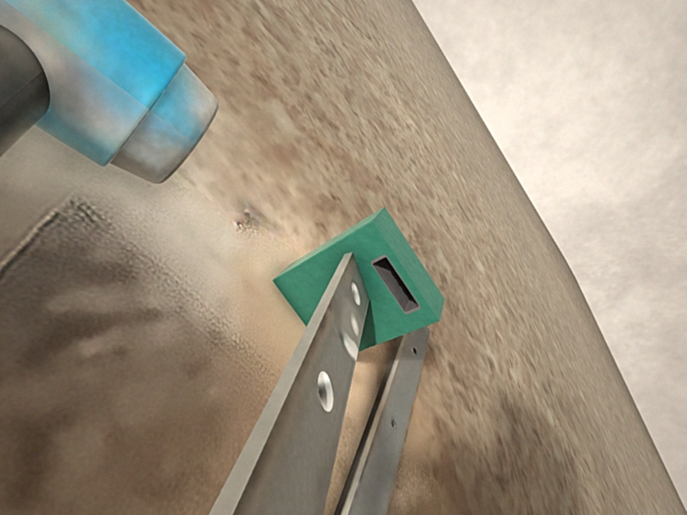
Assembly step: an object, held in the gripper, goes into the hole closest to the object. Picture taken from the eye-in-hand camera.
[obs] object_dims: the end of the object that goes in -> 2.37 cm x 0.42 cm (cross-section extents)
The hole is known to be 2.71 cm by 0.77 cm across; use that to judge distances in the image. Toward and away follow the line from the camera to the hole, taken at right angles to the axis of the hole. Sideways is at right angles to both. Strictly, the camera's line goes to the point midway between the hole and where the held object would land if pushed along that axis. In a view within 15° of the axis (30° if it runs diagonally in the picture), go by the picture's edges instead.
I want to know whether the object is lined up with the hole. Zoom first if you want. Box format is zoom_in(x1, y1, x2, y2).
zoom_in(210, 220, 490, 500)
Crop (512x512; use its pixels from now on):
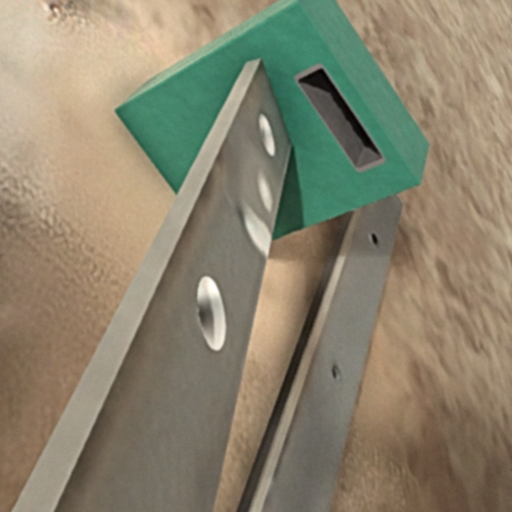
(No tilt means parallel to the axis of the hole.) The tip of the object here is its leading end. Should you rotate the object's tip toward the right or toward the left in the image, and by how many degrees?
Toward the right, 7°
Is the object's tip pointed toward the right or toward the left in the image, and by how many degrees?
Toward the left, 7°
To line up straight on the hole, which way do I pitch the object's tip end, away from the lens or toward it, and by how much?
Toward the lens, 12°
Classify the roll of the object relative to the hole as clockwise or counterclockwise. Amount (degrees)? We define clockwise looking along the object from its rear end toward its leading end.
clockwise, 15 degrees
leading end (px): (269, 103)
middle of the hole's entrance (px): (340, 119)
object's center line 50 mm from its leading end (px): (235, 202)
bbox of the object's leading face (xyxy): [245, 57, 292, 148]
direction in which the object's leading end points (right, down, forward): [0.15, -0.29, 0.94]
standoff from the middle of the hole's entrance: 2.6 mm
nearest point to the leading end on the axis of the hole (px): (337, 124)
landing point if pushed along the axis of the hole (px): (272, 99)
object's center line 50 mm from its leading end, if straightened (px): (183, 226)
